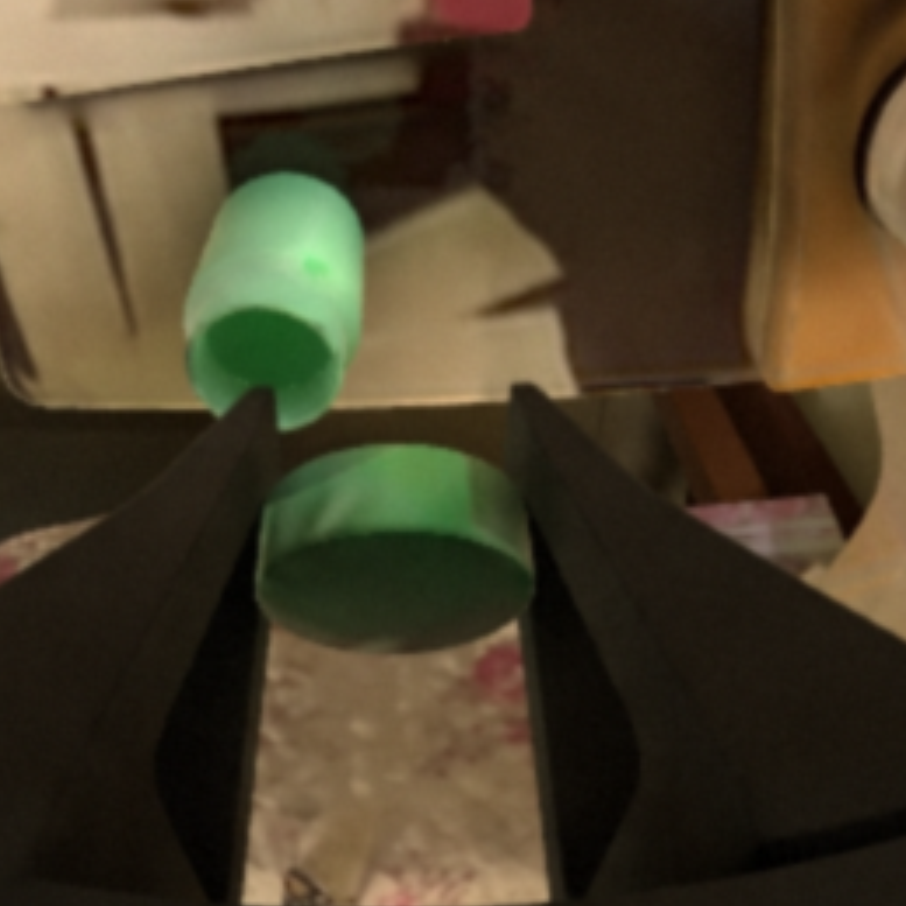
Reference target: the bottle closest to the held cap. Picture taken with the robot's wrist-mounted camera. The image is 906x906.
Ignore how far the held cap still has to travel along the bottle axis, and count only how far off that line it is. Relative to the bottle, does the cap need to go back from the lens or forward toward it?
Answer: Back from the lens, 9.4 mm.
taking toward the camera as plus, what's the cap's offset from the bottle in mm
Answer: +9.4 mm
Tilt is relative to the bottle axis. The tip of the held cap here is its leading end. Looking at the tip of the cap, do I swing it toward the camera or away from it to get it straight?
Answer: Away
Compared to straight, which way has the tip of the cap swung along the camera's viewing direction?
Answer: Toward the camera
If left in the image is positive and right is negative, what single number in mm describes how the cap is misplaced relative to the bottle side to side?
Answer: -18.5 mm
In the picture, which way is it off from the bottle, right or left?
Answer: right
